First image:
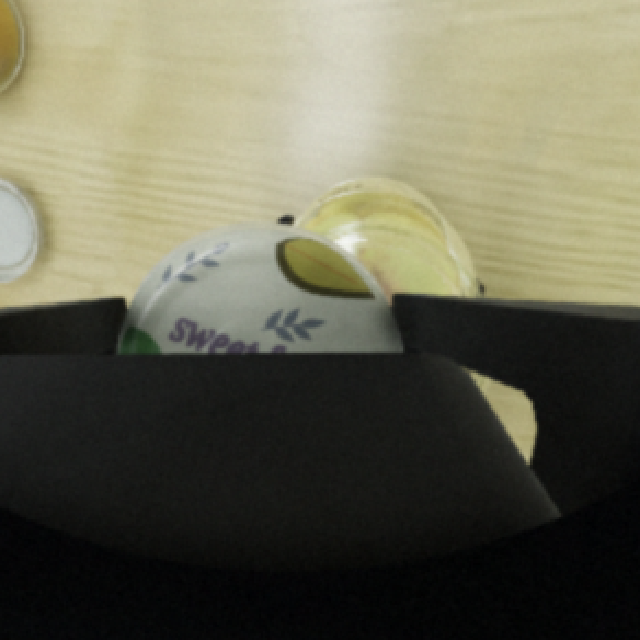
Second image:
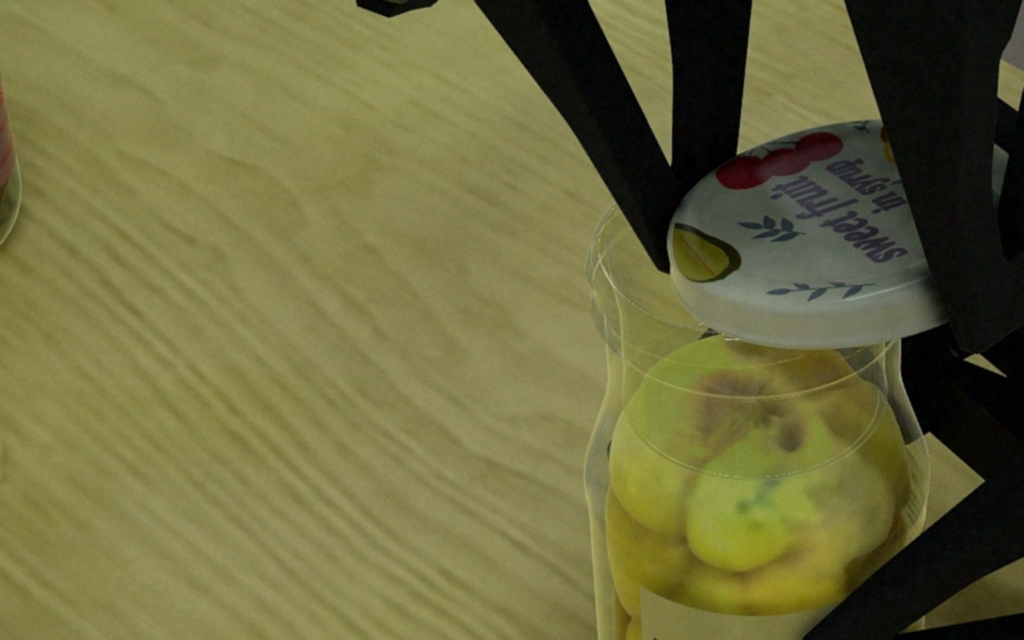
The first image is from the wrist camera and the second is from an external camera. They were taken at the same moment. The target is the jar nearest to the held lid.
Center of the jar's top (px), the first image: (362, 355)
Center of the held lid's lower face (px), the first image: (257, 357)
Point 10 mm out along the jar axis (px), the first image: (361, 374)
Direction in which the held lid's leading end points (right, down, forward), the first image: [0.09, -0.28, 0.96]
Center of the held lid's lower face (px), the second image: (852, 250)
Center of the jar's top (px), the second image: (750, 240)
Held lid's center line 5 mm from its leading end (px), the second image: (847, 223)
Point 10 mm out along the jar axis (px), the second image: (749, 191)
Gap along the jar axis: 8 mm
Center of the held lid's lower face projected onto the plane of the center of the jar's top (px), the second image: (852, 290)
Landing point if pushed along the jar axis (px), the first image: (264, 344)

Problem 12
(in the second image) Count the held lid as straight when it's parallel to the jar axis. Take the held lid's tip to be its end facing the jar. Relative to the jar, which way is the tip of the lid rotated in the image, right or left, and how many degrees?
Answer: Right, 8 degrees

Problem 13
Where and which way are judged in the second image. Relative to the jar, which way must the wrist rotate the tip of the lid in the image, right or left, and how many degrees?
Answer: Left, 8 degrees

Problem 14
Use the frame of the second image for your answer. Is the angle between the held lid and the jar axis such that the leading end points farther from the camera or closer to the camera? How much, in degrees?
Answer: Closer, 6°

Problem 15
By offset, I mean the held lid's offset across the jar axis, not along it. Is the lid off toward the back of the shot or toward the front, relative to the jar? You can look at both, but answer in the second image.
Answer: Toward the front

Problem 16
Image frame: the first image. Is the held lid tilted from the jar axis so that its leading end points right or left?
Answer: Left

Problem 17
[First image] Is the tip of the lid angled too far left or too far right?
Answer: Too far left

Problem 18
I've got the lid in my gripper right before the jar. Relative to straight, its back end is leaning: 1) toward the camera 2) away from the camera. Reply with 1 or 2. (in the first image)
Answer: 1

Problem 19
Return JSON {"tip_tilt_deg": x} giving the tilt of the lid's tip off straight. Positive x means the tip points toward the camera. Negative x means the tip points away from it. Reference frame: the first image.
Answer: {"tip_tilt_deg": -3}
